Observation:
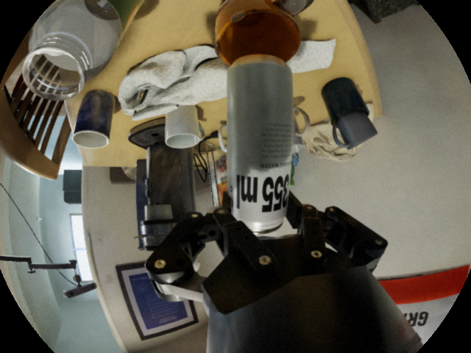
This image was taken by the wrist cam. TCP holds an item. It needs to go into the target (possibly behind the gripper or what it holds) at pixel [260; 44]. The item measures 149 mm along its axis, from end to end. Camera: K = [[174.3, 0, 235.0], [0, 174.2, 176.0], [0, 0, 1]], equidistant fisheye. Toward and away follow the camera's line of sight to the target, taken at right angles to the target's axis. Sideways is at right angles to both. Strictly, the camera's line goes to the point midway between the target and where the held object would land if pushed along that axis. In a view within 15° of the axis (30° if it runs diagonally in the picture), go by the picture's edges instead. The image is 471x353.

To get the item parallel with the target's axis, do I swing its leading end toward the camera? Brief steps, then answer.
If it were straight, the item would be seen about 45° from end-on
It's seen about 67° from end-on
Its rear end leans 67 - 45 = 22° away from the camera, so its leading end points toward the camera
So: No

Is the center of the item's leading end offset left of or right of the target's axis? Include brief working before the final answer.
Leading end at (259,63), target at (260,44)
Gap along the axis ≈ 28.7 mm
Pushed straight in, it lands at (253,46)
Its miss has a component of 7.4 px left
Scale that way ≈ 0.99 px/mm
Offset = 7.4 / 0.99 = 7.5 mm
So: Left

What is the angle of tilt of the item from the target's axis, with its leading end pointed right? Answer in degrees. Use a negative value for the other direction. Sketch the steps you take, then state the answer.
Leading end at (259,63)
50 mm back along its center line: (259,116)
If it were straight, that would be at (273,107)
The difference has a component of 16.7 px left
At about 1.21 px/mm, that's 16.7 / 1.21 = 13.8 mm
Its rear end leans asin(13.8 / 50) = 16° that way, so its leading end points right
So: 16
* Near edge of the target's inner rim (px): (248,14)
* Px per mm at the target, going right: 1.0
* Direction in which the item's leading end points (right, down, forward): [0.00, -0.97, -0.25]
